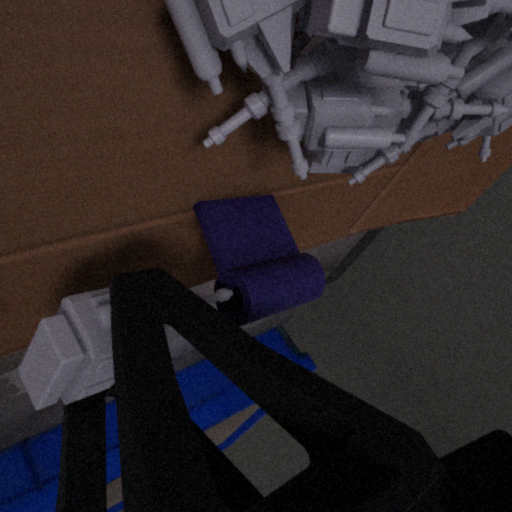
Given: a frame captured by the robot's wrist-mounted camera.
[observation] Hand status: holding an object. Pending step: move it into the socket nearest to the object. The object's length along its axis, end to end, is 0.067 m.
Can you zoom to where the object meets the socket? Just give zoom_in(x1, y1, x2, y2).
zoom_in(170, 260, 270, 360)
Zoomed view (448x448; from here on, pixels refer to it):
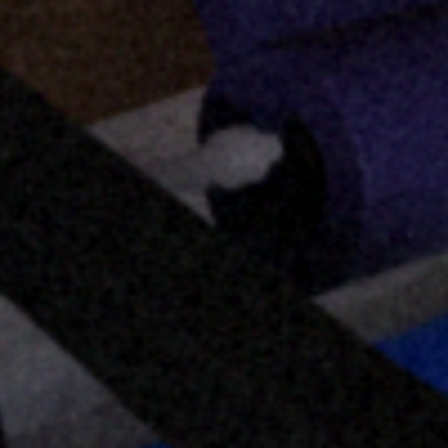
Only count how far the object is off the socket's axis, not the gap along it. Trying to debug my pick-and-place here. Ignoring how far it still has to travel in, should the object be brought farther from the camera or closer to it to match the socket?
Farther
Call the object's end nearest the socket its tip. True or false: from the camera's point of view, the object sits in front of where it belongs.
True
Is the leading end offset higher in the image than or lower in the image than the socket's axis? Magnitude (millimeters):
higher, 2.0 mm
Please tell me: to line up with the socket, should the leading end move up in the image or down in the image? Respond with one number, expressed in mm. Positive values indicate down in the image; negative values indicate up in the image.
2.0
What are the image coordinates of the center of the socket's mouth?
(276, 172)
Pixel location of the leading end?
(271, 146)
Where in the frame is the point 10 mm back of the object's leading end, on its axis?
(175, 174)
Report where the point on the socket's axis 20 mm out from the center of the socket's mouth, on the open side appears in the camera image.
(63, 234)
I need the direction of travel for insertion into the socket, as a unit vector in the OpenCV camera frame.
[0.72, -0.16, 0.68]
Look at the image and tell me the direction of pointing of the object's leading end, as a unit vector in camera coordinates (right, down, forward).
[0.66, -0.14, 0.74]
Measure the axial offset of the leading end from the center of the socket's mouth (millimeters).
2.0 mm
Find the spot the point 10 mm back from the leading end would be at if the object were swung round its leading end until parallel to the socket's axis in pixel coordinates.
(167, 175)
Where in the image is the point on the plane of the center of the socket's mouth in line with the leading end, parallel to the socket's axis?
(291, 141)
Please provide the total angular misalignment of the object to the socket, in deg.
5°
